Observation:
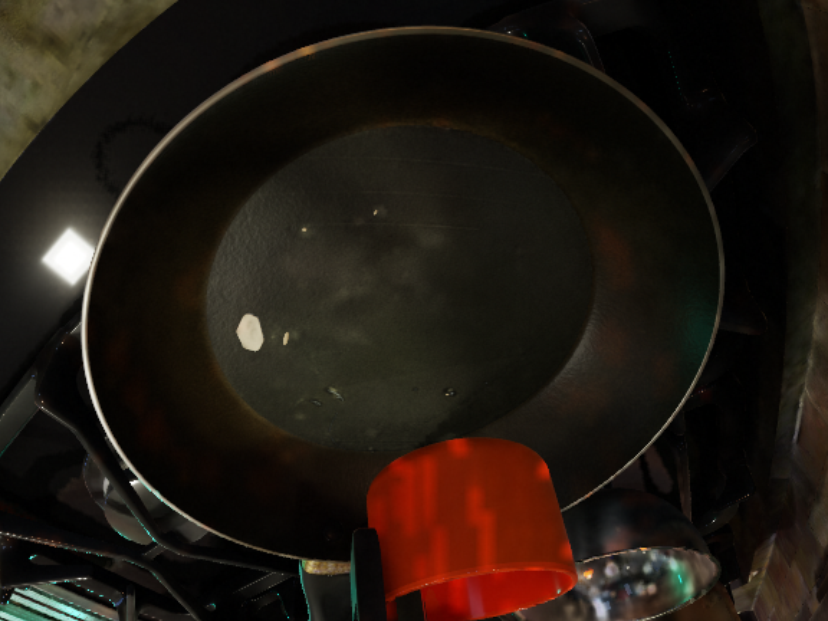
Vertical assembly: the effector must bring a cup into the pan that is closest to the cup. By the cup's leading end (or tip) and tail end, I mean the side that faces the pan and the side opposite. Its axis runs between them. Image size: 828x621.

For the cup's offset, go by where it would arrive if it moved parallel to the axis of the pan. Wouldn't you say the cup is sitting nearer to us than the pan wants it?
No
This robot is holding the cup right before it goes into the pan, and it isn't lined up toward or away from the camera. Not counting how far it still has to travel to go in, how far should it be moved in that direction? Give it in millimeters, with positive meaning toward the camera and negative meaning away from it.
+11.0 mm
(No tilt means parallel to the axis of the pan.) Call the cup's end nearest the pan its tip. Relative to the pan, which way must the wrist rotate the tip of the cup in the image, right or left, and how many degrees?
Left, 6.3 degrees
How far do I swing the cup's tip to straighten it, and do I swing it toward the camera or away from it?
12.0°, away from the camera
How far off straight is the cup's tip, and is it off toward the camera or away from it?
12.0°, toward the camera
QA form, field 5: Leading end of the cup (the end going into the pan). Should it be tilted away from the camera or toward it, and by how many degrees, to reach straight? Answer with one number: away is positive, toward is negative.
12.0°
